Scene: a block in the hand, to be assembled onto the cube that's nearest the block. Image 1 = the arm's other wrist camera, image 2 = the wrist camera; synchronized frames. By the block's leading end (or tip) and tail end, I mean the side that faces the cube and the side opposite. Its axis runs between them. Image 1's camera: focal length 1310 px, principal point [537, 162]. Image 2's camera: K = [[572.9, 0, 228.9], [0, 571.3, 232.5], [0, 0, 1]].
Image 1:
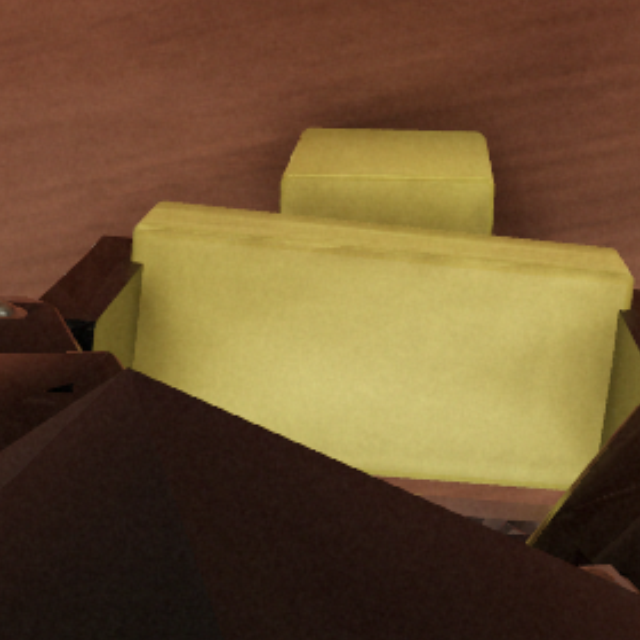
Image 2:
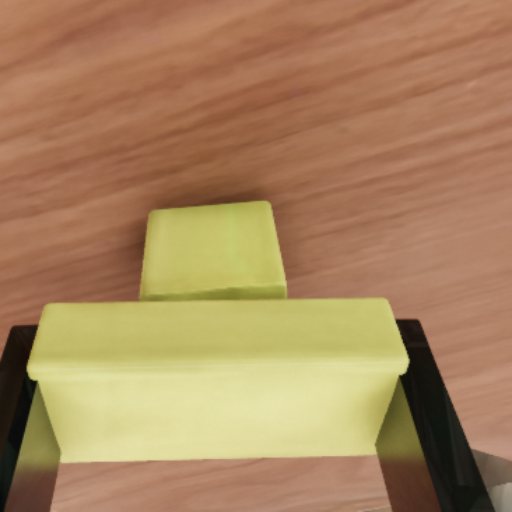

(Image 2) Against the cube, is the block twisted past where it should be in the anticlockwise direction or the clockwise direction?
clockwise
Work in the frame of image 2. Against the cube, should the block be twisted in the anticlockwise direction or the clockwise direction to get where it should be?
anticlockwise
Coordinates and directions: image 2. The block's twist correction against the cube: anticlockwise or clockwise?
The twist correction is anticlockwise.
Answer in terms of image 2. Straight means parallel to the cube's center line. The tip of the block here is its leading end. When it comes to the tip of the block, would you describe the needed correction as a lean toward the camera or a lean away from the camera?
Away
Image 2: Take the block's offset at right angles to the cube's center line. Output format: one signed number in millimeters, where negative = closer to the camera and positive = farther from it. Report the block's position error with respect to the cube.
-5
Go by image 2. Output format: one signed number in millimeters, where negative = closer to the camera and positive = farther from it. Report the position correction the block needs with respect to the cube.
5
